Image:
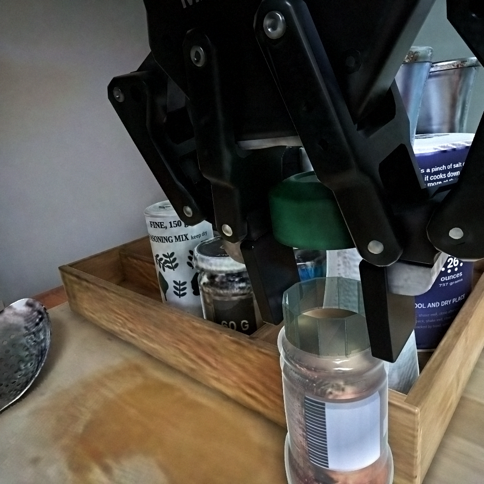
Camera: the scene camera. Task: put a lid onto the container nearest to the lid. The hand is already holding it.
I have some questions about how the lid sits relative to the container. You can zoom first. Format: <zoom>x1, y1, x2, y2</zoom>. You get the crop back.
<zoom>200, 130, 420, 350</zoom>
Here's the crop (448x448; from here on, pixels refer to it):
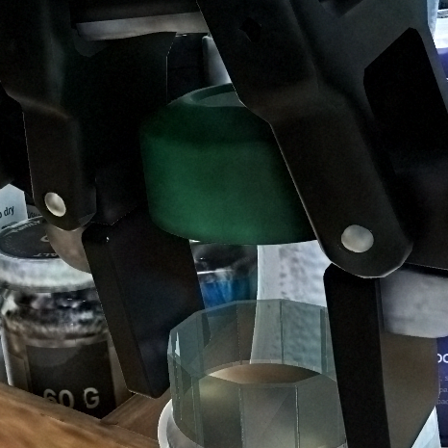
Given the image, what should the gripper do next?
Shift the lid 1.6 mm left and 2.1 mm towards the camera. Then slide it straight on.
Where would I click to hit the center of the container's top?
(262, 338)
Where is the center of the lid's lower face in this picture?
(265, 205)
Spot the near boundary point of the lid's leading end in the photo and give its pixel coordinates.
(268, 246)
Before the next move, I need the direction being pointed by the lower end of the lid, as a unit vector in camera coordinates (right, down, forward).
[0.12, 0.94, 0.31]
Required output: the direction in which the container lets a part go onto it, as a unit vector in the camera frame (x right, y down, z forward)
[0.12, 0.94, 0.31]
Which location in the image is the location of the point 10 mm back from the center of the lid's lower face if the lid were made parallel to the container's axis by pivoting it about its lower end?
(262, 148)
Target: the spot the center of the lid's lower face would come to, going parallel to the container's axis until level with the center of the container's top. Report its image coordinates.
(271, 333)
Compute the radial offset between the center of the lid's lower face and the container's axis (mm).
2.7
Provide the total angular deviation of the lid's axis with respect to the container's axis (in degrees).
0
